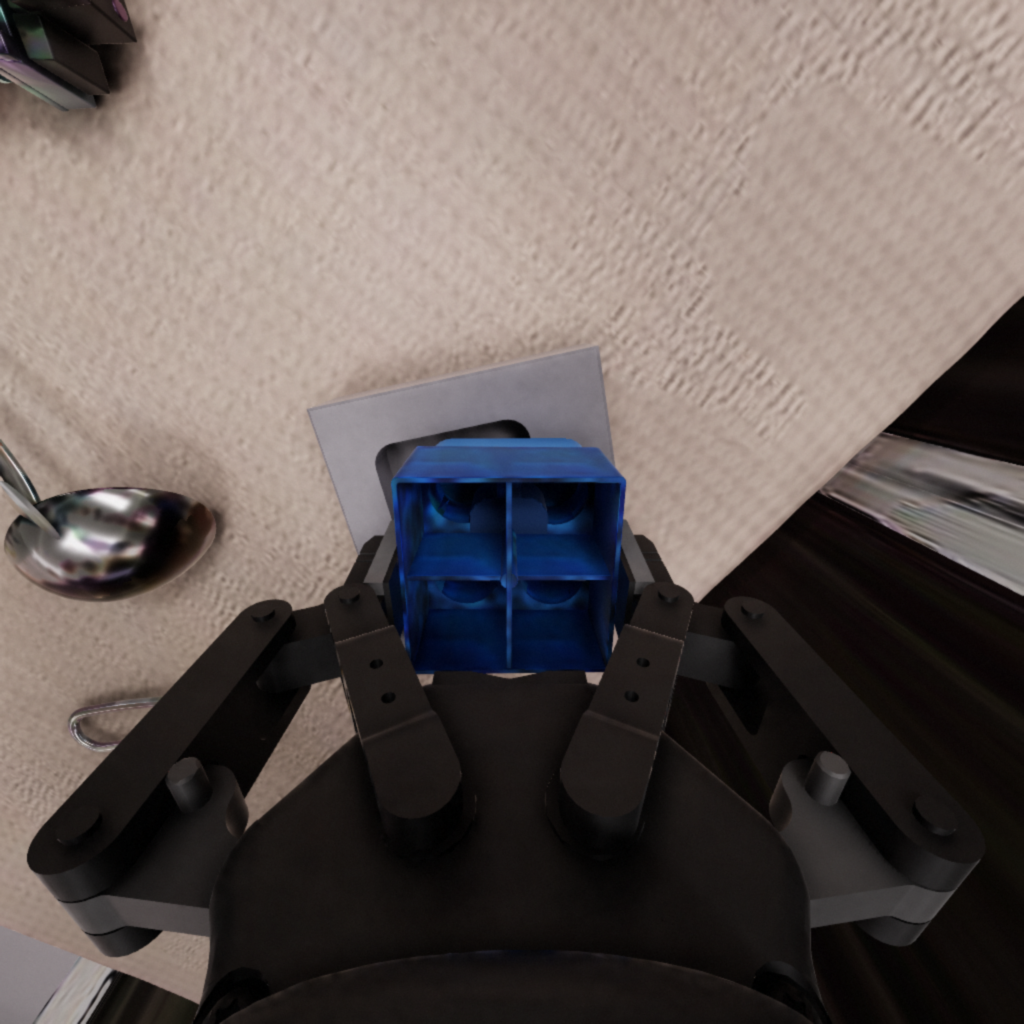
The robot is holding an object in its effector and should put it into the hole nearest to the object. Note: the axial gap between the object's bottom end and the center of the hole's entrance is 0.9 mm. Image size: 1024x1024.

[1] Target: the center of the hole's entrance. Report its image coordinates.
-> (466, 507)
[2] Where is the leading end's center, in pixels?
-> (508, 514)
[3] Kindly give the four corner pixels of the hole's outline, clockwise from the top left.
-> (369, 448), (526, 415), (555, 562), (413, 589)
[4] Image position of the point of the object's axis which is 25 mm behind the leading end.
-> (508, 539)
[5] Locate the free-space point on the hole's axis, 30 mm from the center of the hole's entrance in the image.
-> (458, 537)
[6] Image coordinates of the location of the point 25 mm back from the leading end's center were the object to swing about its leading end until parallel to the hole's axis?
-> (508, 539)
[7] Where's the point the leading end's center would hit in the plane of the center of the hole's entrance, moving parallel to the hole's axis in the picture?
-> (508, 513)
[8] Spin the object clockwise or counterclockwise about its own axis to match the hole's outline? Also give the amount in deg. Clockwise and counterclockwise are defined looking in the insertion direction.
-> 12° counterclockwise
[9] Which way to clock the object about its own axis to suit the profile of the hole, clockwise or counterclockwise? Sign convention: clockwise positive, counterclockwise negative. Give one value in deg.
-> -12
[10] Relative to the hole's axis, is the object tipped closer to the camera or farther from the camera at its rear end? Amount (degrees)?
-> 0°
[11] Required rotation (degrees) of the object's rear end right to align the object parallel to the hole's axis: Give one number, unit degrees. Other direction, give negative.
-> 0
